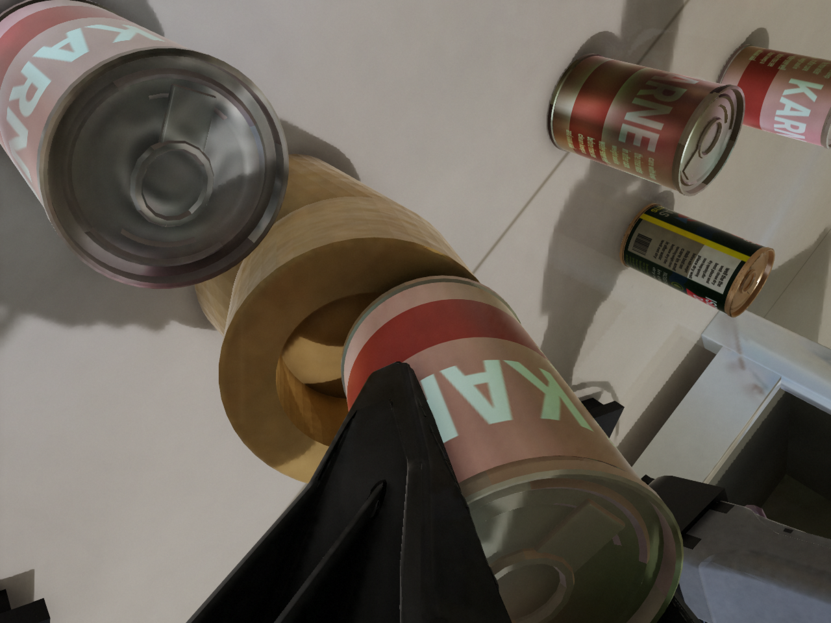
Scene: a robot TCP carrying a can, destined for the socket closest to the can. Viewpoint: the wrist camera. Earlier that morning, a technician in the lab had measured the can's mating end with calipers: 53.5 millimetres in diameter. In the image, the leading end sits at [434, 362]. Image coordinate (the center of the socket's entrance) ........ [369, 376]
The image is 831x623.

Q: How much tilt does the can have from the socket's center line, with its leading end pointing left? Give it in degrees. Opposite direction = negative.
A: -1

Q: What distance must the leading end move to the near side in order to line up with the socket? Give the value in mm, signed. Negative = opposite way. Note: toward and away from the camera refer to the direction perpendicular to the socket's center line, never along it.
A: -3.8

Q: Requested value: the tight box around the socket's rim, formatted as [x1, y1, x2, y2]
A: [276, 292, 457, 451]

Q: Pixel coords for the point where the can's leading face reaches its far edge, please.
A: [457, 433]

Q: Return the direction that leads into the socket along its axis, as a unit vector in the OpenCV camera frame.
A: [-0.20, -0.41, 0.89]

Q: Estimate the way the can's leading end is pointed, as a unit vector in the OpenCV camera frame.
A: [-0.18, -0.41, 0.89]

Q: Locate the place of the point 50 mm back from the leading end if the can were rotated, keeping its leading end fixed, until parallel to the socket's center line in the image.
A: [488, 477]

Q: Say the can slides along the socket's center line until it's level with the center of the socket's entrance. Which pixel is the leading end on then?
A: [426, 344]
